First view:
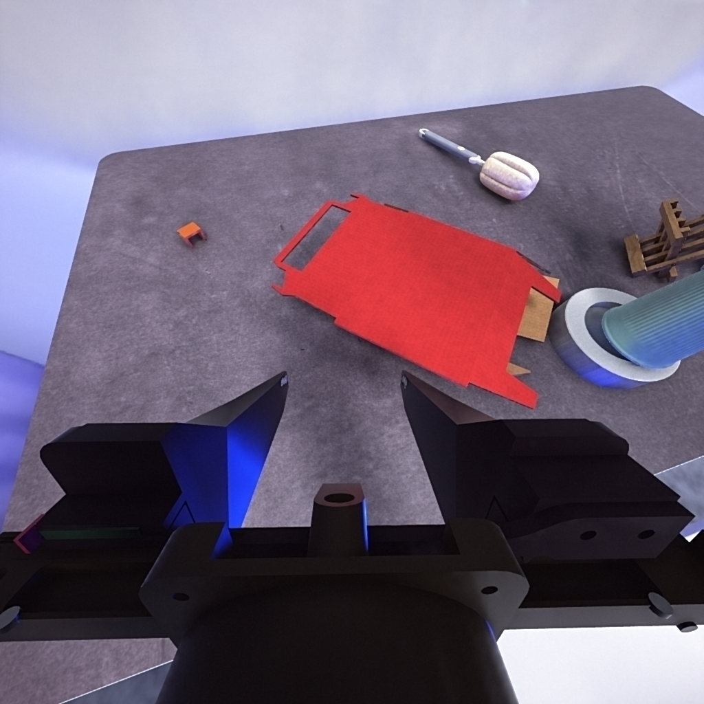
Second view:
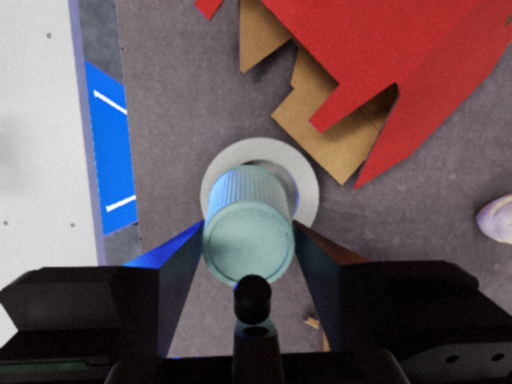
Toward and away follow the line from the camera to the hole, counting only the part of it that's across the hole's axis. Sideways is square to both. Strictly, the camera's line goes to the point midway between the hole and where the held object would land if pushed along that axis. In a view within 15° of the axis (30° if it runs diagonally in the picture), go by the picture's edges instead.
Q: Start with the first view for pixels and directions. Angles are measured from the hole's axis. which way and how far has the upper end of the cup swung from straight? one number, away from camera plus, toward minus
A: +4°
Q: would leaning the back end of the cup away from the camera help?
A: no
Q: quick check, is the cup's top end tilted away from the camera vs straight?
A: yes
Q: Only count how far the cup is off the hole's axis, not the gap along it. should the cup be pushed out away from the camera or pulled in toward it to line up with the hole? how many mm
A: pulled in toward the camera, 3 mm
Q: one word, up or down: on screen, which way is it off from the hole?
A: down
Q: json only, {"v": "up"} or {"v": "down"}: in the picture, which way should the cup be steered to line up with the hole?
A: {"v": "up"}
